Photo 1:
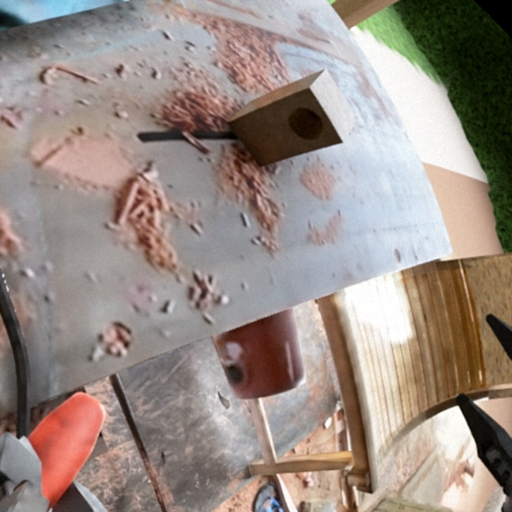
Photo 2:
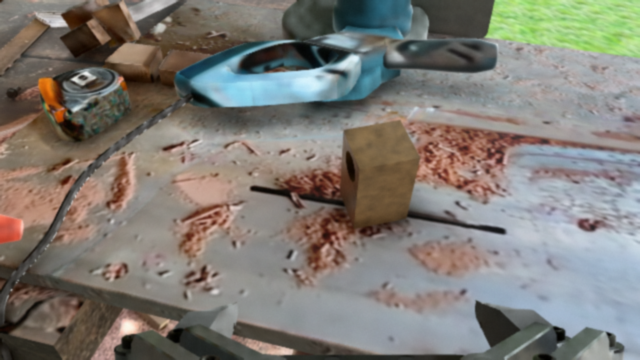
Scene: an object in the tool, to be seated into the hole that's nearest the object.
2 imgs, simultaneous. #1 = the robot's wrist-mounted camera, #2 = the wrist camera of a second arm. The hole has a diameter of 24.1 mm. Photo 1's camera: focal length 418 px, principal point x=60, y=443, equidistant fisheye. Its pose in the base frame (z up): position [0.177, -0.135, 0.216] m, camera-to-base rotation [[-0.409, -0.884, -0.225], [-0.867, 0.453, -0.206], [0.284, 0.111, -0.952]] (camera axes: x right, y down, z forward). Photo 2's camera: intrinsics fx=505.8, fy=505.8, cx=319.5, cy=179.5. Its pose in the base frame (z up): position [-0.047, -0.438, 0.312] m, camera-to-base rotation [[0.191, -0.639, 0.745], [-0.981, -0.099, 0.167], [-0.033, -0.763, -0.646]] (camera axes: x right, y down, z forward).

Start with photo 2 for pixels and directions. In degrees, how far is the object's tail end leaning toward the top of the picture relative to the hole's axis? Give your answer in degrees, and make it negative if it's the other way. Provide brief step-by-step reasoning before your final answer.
Leading end at x=20, y=229
10 mm back along its center line: x=3, y=229
If it were straight, that would be at x=4, y=232
The difference has a component of 3.6 px toward the top of the picture
At about 1.47 px/mm, that's 3.6 / 1.47 = 2.4 mm
Its tail end leans asin(2.4 / 10) = 14° that way, so its leading end points toward the bottom of the picture
Answer: +14

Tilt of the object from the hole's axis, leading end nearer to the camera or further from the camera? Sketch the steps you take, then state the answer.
If it were straight, the object would be seen about 111° from end-on
It's seen about 104° from end-on
Its tail end leans 111 - 104 = 7° nearer to the camera, so its leading end points further from the camera
Answer: Further
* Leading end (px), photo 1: x=90, y=405
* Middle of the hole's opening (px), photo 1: x=305, y=124
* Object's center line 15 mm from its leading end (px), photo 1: x=67, y=435
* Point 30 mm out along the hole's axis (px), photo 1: x=292, y=141
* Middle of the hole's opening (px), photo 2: x=350, y=166
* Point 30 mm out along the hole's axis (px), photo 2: x=312, y=173
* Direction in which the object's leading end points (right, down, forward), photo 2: [0.96, 0.06, 0.27]
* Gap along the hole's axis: 235.6 mm
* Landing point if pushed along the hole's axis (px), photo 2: x=350, y=167
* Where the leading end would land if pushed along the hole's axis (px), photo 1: x=305, y=124

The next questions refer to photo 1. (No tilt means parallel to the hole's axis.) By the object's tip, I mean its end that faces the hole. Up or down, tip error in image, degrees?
Down 15°

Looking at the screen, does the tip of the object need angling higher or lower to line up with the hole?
Higher

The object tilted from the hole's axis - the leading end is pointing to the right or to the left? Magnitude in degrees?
1 deg left
